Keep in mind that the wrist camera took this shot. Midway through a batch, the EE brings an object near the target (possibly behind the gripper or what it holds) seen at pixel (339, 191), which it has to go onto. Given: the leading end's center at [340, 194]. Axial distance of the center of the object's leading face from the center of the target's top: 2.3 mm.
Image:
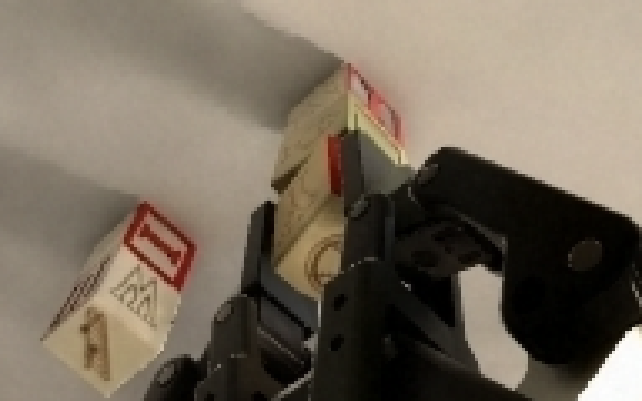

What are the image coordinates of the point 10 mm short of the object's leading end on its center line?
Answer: [342, 214]
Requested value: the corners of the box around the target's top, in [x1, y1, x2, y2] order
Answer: [268, 125, 412, 253]
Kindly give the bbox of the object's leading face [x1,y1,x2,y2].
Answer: [270, 131, 411, 252]
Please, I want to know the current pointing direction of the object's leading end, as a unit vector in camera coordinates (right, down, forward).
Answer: [0.01, -0.34, 0.94]
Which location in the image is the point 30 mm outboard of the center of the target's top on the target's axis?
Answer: [336, 250]
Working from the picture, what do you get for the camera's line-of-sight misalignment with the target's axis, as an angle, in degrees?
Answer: 30
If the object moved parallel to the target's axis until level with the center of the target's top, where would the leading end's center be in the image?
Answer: [340, 190]
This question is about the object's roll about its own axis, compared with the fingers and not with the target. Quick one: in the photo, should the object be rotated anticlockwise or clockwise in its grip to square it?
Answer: It should be rotated clockwise in its grip.
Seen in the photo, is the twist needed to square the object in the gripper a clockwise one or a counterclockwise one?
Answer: It's a clockwise twist.
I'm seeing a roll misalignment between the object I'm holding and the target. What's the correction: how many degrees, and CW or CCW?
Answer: 15° CW
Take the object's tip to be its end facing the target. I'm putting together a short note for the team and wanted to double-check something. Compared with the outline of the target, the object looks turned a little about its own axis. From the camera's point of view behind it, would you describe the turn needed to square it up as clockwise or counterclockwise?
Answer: Clockwise
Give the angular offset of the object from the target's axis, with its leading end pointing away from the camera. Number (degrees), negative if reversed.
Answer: -3
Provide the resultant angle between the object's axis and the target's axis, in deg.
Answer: 5
